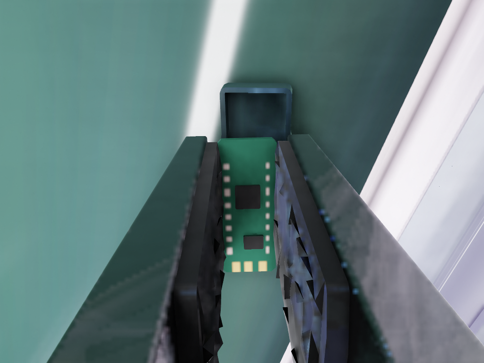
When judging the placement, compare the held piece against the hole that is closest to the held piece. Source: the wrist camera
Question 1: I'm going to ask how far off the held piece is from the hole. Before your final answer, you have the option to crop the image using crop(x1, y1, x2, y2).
crop(100, 40, 390, 330)
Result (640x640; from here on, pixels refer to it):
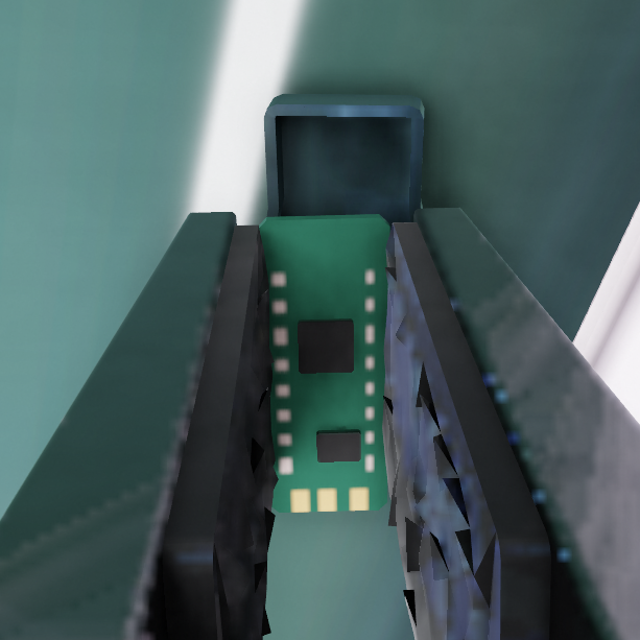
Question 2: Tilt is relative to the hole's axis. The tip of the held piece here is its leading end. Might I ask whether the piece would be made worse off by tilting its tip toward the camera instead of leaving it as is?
No
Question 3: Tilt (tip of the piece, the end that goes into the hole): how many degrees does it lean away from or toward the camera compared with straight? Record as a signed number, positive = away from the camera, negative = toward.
8°
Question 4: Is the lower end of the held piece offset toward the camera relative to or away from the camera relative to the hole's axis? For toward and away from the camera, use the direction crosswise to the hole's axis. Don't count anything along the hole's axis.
away
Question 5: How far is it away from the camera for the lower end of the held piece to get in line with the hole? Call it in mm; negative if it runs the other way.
-3.4
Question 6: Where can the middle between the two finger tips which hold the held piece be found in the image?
[327, 349]
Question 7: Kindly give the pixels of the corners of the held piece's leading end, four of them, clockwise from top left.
[257, 216], [388, 213], [385, 502], [271, 505]
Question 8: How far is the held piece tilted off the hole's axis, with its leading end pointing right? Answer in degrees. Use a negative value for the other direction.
-7
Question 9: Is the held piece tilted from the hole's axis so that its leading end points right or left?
left
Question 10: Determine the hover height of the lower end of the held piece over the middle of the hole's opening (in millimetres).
14.8 mm
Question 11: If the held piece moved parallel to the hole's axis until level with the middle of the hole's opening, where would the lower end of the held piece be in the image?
[343, 294]
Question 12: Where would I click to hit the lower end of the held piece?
[325, 369]
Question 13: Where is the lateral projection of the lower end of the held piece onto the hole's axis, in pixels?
[326, 336]
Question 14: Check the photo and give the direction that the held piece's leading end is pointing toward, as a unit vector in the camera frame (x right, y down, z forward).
[-0.01, -0.38, 0.93]
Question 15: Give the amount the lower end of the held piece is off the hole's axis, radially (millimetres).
3.4 mm
